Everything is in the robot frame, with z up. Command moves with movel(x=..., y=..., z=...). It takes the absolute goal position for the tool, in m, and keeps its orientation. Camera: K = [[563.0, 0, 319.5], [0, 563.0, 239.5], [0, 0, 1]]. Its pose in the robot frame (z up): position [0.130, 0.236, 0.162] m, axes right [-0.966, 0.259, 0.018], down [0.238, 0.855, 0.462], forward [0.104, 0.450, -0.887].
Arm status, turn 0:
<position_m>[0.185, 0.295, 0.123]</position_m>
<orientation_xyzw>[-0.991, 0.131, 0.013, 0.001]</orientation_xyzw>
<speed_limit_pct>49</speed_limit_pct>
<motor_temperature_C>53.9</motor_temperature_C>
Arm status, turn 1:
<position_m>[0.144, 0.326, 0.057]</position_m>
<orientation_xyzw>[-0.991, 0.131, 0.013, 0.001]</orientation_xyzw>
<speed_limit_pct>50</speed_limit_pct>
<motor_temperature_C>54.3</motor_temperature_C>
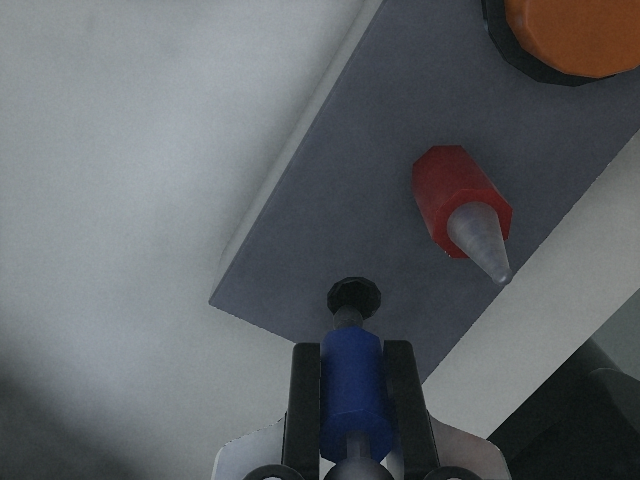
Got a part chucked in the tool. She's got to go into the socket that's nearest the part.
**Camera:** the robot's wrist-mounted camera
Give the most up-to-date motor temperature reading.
54.3 C
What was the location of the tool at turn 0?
[0.185, 0.295, 0.123]
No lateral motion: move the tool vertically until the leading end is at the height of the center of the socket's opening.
movel(x=0.144, y=0.326, z=0.054)
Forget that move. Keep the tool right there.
movel(x=0.144, y=0.326, z=0.057)
